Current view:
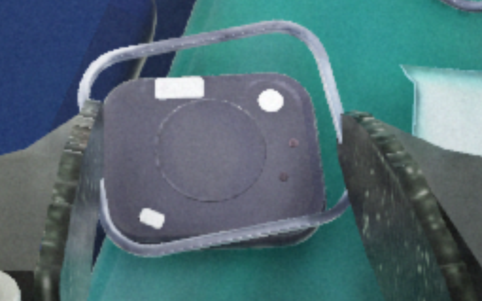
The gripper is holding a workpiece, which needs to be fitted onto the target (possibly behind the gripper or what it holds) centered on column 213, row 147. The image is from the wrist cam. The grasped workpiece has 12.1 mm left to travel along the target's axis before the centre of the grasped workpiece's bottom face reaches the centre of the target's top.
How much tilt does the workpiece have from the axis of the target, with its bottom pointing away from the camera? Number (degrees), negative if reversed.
6.5
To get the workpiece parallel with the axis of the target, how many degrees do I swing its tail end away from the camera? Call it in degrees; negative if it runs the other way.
6.5
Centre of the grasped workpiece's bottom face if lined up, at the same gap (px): (217, 119)
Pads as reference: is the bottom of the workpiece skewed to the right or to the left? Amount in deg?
Unclear from this view: somewhere between 23.0° left and 8.0° right. A closer look or another angle would help.
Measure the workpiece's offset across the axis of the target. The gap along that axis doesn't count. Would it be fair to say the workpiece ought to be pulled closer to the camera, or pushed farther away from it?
pushed
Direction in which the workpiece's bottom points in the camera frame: [0.03, 0.30, 0.95]
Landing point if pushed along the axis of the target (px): (212, 162)
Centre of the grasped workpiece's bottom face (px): (215, 135)
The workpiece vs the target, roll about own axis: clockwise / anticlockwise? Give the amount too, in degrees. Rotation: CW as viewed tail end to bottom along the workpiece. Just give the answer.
10.7° anticlockwise
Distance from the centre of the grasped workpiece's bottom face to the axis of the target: 0.3 cm
